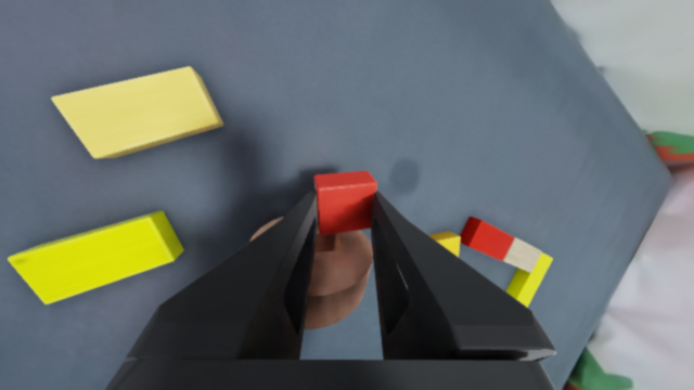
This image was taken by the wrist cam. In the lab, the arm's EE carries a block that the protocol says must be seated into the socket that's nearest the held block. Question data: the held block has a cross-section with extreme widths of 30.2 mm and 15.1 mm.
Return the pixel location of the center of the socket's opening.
(313, 242)
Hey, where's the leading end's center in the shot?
(343, 224)
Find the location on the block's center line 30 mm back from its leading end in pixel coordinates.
(345, 178)
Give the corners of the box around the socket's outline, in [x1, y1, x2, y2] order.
[284, 232, 343, 255]
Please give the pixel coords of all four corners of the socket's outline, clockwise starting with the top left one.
(284, 235), (336, 232), (343, 249), (285, 255)
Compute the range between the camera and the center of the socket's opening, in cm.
12.6 cm
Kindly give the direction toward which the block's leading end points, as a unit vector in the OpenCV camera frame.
[-0.03, 0.85, 0.53]
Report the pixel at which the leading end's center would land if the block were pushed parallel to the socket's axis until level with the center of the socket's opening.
(340, 243)
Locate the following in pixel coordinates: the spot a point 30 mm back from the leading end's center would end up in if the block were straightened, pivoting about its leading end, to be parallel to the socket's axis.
(351, 176)
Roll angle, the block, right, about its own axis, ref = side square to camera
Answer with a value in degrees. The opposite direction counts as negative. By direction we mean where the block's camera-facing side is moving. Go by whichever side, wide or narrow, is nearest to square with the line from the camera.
15
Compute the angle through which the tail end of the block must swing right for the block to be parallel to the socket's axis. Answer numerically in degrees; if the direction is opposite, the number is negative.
6
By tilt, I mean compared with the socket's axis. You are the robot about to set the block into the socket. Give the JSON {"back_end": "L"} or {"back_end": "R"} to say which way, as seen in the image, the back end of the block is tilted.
{"back_end": "L"}
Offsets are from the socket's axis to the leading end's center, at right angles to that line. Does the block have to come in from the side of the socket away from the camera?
Yes
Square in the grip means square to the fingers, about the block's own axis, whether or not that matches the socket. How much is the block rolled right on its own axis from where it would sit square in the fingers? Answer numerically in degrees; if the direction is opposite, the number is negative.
14
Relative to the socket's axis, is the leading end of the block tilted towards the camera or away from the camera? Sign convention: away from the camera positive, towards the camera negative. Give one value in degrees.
7
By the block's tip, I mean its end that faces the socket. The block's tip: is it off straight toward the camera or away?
Away, by 7°.
